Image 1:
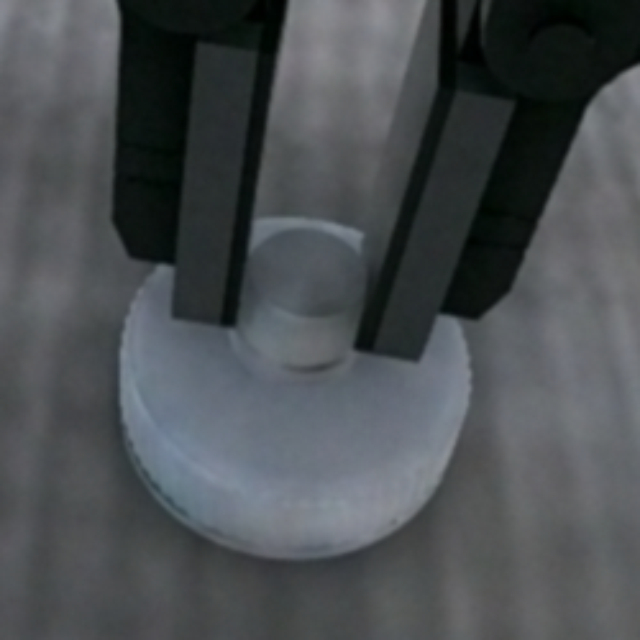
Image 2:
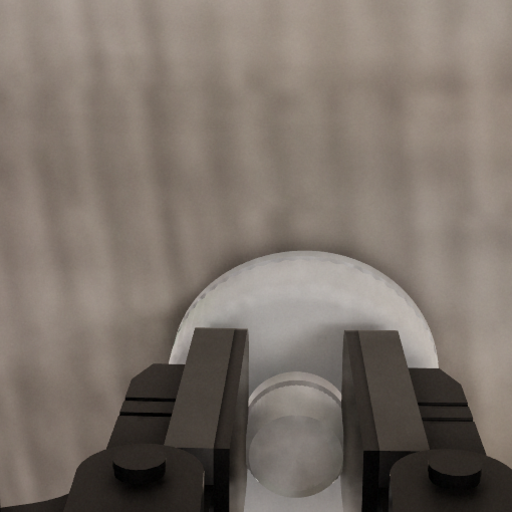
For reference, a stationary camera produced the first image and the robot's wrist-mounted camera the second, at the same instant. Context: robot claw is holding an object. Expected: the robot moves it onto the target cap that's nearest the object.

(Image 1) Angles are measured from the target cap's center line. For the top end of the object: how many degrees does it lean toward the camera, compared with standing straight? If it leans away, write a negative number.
-2°
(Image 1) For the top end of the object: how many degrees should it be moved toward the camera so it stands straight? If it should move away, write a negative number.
+2°
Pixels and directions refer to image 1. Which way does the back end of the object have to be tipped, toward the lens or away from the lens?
Toward the lens
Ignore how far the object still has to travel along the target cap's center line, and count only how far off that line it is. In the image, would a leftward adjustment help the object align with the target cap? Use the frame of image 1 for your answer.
No
